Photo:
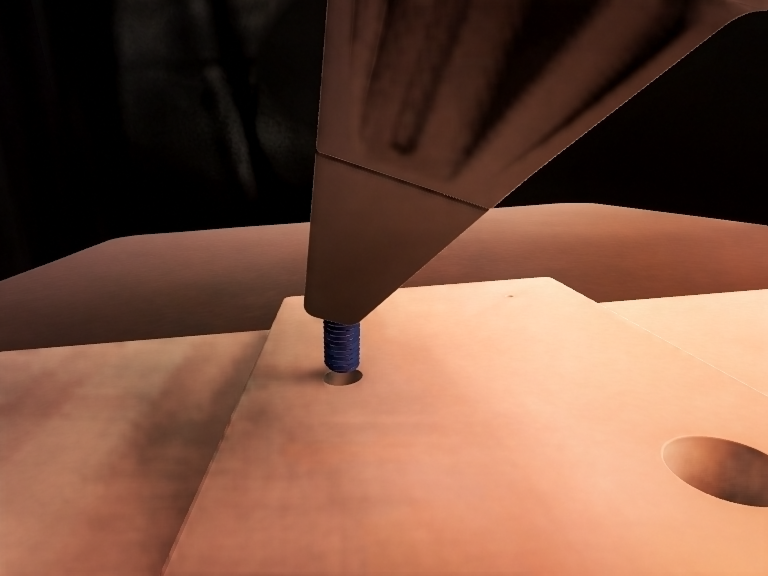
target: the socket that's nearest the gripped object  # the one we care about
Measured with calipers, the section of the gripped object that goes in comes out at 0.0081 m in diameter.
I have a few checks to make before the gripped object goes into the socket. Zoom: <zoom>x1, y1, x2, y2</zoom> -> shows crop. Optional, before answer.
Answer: <zoom>290, 300, 410, 420</zoom>
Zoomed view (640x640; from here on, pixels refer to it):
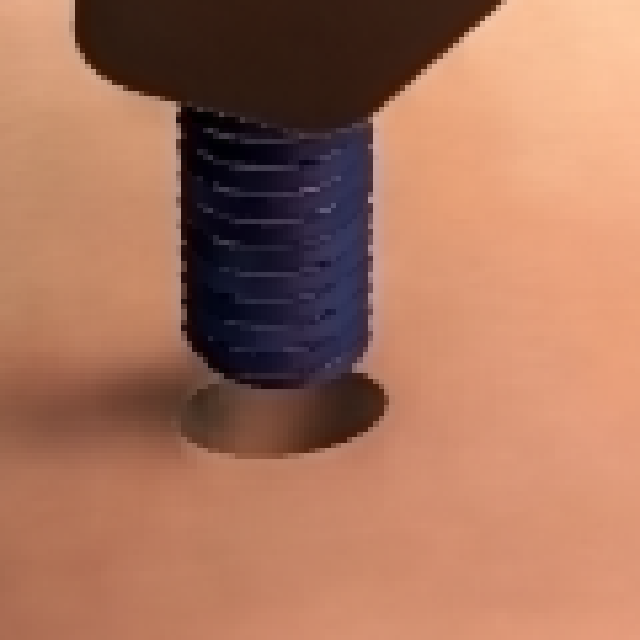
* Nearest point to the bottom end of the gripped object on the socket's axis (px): (275, 334)
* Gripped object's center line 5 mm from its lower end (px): (276, 239)
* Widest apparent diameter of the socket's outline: 207 px
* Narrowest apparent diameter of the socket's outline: 87 px
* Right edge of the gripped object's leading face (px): (371, 330)

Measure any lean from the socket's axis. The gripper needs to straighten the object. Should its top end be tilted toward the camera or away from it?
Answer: away

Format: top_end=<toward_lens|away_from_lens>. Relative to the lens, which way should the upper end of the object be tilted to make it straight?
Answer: top_end=away_from_lens
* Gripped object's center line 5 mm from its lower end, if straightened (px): (267, 227)
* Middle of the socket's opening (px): (282, 406)
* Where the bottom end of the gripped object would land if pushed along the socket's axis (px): (283, 407)
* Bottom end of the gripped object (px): (277, 335)

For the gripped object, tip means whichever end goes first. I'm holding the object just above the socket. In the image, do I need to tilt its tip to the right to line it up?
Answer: Yes

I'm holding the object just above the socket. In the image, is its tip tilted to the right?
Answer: No
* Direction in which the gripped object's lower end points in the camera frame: [-0.04, 0.88, 0.47]
